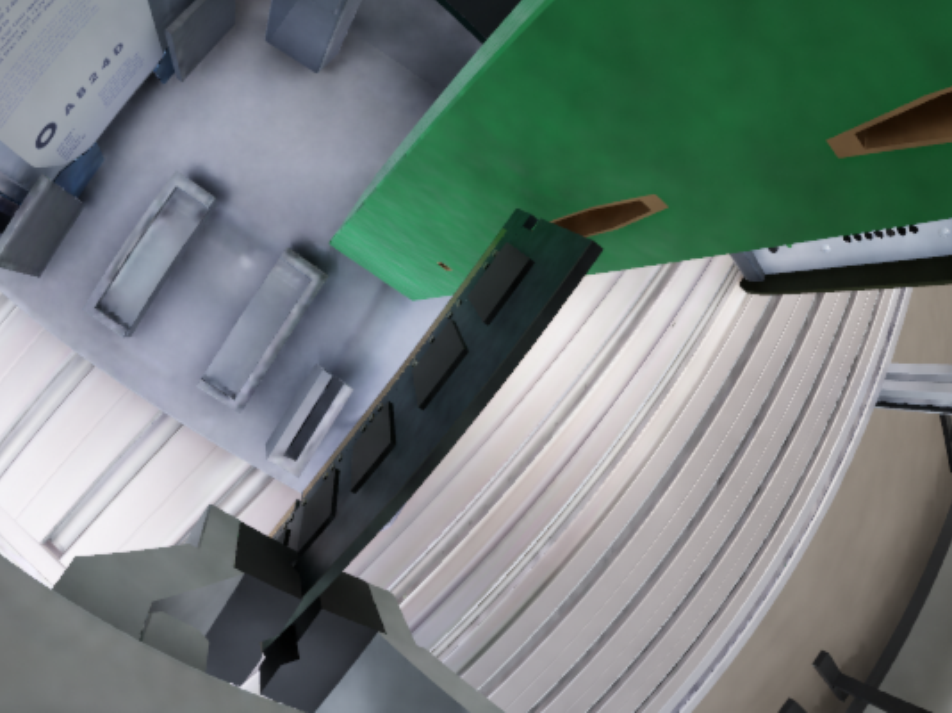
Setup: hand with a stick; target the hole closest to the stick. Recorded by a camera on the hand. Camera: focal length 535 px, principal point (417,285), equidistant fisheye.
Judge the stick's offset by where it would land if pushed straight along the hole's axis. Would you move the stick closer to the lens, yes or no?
No
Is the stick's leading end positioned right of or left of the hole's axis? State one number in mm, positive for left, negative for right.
4
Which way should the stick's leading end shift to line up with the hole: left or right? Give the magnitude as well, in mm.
Right, 4 mm
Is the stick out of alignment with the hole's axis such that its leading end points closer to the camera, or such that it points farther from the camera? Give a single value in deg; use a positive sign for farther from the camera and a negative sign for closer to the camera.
-20
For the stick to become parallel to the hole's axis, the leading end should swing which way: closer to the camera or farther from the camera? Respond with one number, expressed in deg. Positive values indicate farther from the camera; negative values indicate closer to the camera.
20
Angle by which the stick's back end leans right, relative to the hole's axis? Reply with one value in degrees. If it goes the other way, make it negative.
-8
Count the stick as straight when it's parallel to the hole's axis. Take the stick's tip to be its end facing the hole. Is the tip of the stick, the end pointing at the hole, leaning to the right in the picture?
Yes
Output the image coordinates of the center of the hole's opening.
(579,225)
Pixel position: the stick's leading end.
(551,223)
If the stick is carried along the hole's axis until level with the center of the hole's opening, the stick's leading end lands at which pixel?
(577,175)
